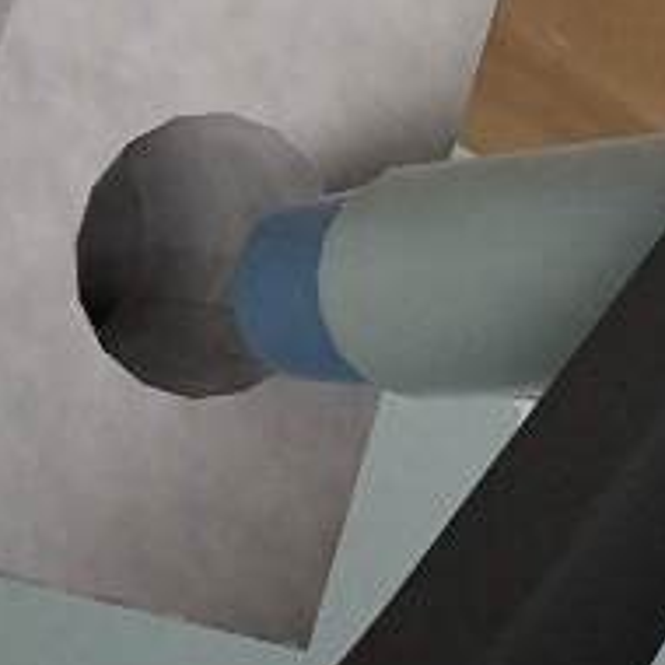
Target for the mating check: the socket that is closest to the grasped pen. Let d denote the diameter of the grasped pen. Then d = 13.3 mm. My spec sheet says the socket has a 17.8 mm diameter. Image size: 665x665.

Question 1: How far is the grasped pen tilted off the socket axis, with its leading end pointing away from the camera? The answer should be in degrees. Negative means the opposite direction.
-10
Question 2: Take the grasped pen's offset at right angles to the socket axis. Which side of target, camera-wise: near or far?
Far.
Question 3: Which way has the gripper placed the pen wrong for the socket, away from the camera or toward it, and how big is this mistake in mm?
Away from the camera, 2 mm.
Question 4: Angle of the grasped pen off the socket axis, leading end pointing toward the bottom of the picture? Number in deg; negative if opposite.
7
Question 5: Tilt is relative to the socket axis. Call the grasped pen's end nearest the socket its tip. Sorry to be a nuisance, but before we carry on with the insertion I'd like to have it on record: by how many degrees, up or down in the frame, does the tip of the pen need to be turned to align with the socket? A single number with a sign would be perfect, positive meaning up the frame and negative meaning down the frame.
+7°
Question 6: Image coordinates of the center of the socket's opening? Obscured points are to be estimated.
(210, 255)
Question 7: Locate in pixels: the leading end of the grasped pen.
(305, 291)
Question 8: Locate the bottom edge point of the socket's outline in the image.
(189, 399)
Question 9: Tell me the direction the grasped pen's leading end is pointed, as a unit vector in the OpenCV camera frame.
[-0.70, 0.13, 0.70]
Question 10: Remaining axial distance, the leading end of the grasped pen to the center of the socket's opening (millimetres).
9 mm
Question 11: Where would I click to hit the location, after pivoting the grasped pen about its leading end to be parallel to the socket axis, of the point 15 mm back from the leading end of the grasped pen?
(424, 307)
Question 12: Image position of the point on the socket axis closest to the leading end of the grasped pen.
(272, 262)
